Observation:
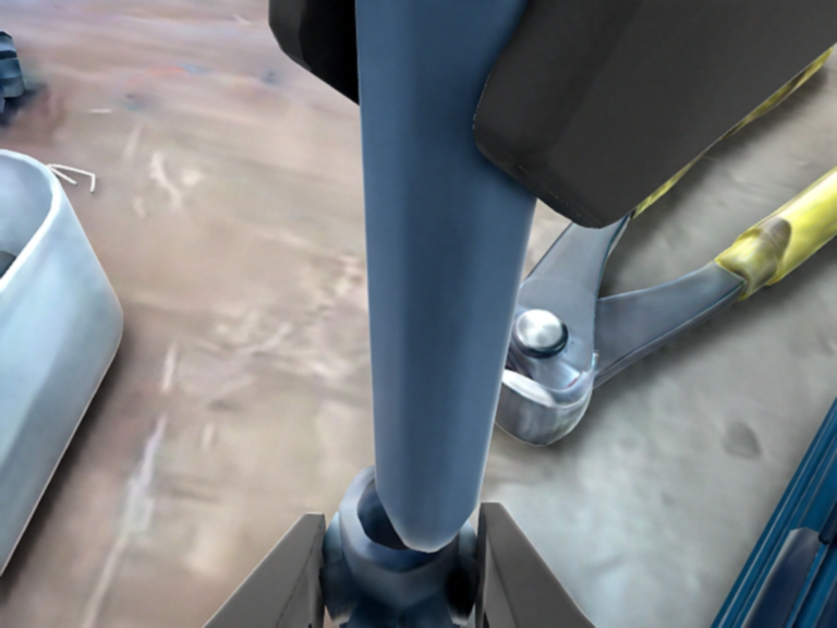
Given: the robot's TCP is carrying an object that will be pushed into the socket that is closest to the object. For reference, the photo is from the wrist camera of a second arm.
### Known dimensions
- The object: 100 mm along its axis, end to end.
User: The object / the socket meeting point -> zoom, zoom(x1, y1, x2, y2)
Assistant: zoom(300, 208, 720, 628)
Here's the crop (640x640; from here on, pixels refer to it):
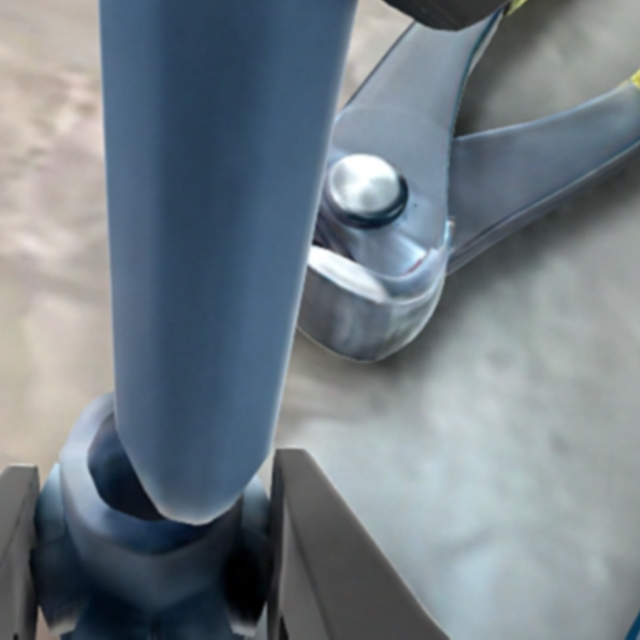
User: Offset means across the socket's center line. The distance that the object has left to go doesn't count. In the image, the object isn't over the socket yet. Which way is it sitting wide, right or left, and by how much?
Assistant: Right, 3.0 mm
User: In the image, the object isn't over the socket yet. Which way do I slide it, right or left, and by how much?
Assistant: Left, 3.0 mm
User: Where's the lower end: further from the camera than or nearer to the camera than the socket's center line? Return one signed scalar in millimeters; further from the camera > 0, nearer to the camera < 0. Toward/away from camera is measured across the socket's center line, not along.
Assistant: -6.9
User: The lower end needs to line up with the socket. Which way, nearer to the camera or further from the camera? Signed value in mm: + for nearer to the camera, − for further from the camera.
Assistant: -6.9
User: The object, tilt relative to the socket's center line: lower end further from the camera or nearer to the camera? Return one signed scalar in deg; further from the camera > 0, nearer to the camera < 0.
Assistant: -1
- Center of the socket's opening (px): [152, 458]
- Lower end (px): [192, 477]
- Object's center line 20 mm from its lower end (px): [203, 321]
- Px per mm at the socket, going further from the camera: 11.6
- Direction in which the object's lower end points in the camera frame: [-0.02, 0.64, 0.77]
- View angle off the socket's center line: 25 degrees
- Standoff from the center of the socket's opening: 11.7 mm
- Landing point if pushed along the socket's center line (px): [187, 543]
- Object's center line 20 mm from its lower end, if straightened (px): [202, 324]
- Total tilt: 1 degree
